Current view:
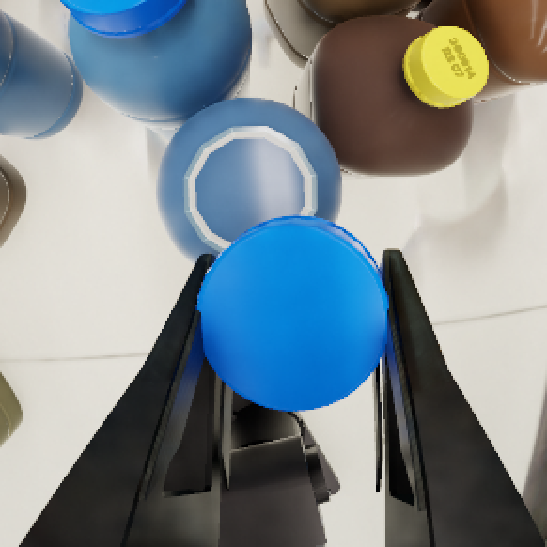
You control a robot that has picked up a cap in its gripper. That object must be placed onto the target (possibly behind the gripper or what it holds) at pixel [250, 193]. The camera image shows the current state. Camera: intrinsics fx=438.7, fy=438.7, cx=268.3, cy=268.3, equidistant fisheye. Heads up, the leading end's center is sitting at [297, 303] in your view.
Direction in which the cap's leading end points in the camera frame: [0.14, -0.15, 0.98]
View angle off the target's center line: 1.1°
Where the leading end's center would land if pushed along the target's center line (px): [292, 291]
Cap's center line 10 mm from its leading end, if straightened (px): [302, 315]

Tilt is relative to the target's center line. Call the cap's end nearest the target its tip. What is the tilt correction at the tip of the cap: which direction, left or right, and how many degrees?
Left, 10.6°

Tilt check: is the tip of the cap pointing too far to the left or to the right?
right

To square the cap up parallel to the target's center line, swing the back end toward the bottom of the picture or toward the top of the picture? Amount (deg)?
2.2° down

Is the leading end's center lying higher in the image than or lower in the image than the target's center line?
Lower

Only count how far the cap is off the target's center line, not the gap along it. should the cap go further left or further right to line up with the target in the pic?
further left
